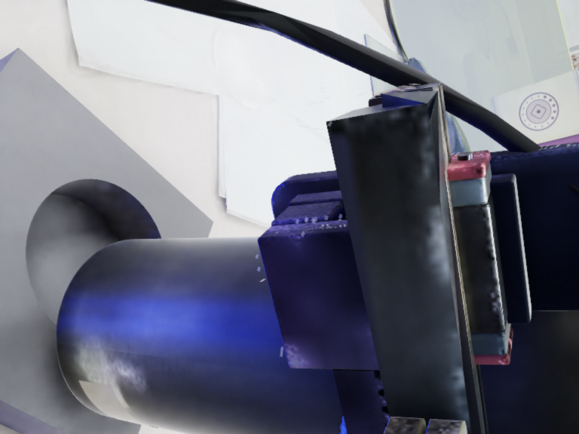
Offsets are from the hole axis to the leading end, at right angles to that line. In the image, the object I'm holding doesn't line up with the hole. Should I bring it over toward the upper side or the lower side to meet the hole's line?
upper
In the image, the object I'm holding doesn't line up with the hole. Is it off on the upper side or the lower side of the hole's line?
lower
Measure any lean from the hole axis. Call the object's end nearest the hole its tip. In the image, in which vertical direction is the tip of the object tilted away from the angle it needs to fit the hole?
Up
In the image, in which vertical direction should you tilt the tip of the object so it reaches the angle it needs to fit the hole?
Down
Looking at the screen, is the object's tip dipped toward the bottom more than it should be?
No
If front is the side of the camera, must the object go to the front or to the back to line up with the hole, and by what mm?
To the back, 9.6 mm.
